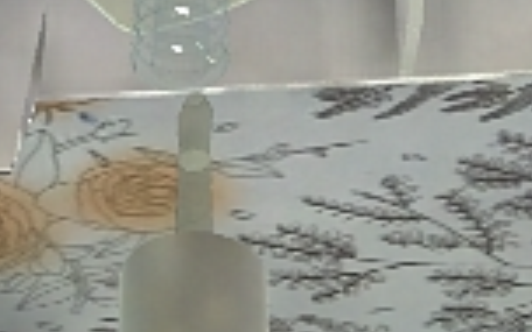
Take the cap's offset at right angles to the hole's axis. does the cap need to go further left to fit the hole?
yes

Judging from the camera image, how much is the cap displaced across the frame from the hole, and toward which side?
2 mm toward the right

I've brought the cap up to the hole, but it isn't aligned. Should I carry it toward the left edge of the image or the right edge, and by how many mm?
The left edge, 2 mm

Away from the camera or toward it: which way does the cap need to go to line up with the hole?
toward

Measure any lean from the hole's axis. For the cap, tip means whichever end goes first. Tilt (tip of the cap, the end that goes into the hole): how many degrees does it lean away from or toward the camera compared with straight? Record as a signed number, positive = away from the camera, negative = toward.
9.4°
